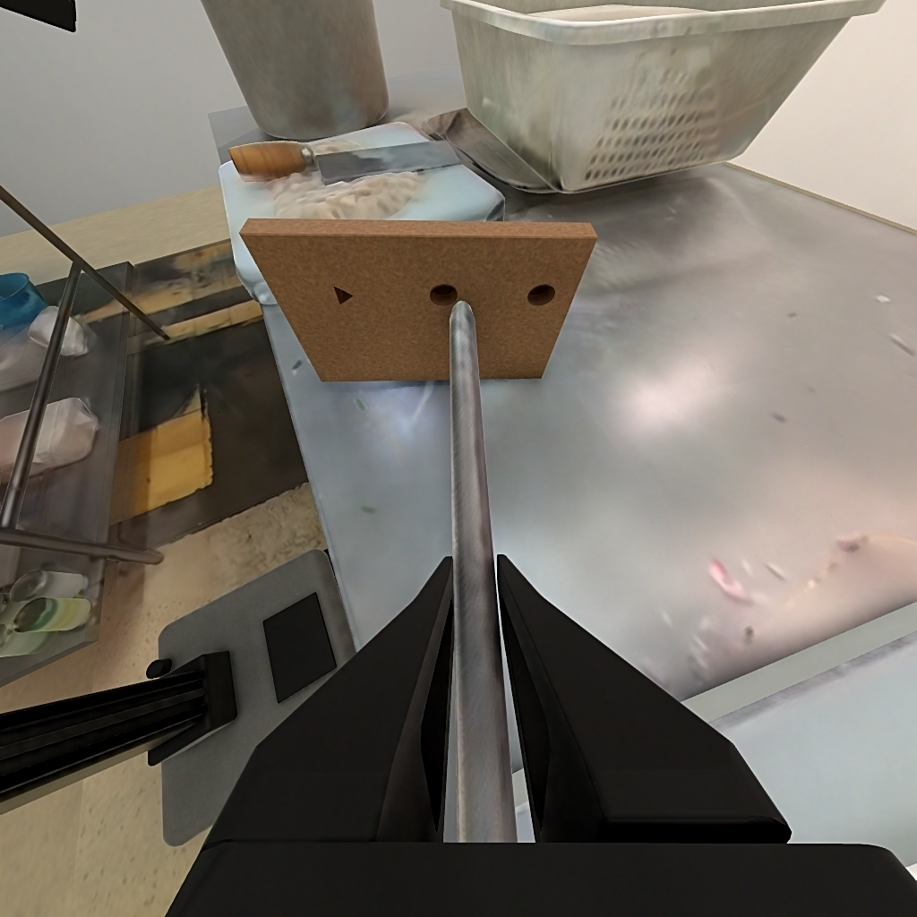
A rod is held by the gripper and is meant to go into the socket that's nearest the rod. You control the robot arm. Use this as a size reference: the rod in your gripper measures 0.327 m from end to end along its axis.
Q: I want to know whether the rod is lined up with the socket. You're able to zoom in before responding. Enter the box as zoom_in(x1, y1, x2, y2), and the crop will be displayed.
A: zoom_in(400, 240, 530, 370)
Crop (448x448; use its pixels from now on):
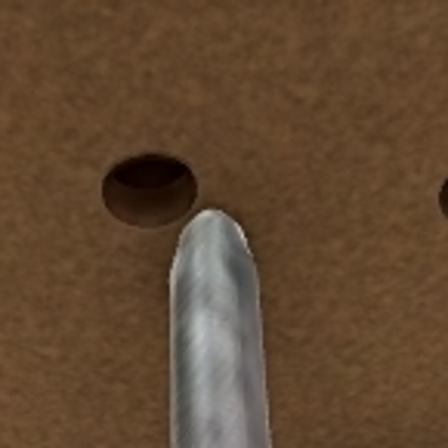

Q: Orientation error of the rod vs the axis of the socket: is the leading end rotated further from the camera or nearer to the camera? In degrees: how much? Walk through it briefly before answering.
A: Leading end at (210, 220)
30 mm back along its center line: (217, 350)
If it were straight, that would be at (221, 338)
The difference has a component of 12.0 px further from the camera
At about 5.31 px/mm, that's 12.0 / 5.31 = 2.3 mm
Its back end leans asin(2.3 / 30) = 4° that way, so its leading end points nearer to the camera
Answer: Nearer, 4 deg

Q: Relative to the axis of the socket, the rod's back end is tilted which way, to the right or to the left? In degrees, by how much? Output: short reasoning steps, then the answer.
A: Leading end at (210, 220)
30 mm back along its center line: (217, 350)
If it were straight, that would be at (221, 338)
The difference has a component of 4.1 px to the left
At about 6.31 px/mm, that's 4.1 / 6.31 = 0.6 mm
Its back end leans asin(0.6 / 30) = 1° that way, so its leading end points to the right
Answer: Left, 1 deg

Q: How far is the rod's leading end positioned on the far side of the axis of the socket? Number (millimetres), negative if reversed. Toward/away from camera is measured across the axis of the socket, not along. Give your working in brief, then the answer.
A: Leading end at (210, 220), socket at (149, 192)
Gap along the axis ≈ 17.2 mm
Pushed straight in, it lands at (205, 161)
Its miss has a component of 26.8 px nearer to the camera
Scale that way ≈ 5.45 px/mm
Offset = 26.8 / 5.45 = 4.9 mm
Answer: -4.9

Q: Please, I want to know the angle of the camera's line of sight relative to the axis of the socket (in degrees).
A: 32 deg

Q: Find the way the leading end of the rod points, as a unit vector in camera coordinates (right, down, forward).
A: [-0.03, -0.91, 0.40]
